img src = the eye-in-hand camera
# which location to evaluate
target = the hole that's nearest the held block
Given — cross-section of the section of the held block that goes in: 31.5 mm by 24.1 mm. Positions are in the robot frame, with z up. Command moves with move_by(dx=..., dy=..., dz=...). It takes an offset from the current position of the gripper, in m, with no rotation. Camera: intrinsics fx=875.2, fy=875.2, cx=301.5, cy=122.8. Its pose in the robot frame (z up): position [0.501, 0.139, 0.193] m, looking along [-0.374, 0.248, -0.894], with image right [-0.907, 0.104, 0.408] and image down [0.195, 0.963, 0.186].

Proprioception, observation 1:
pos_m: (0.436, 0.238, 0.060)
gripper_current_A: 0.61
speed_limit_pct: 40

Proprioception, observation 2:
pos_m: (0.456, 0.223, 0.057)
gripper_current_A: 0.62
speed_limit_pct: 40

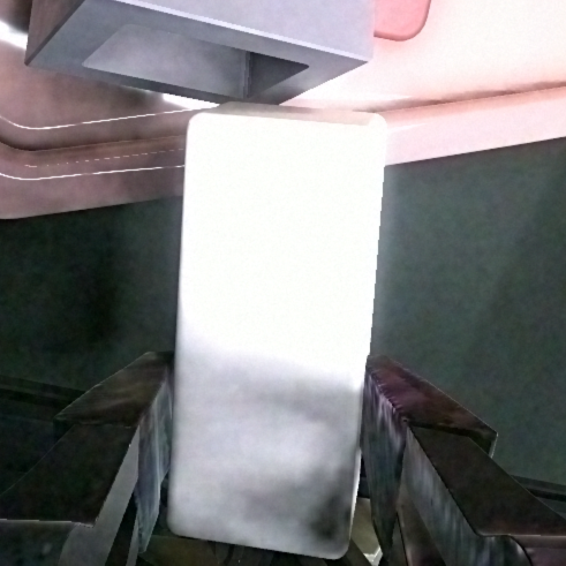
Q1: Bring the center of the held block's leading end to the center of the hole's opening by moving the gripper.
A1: move_by(dx=0.014, dy=-0.010, dz=-0.007)
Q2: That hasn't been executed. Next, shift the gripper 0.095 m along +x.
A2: move_by(dx=0.095, dy=0.000, dz=0.000)
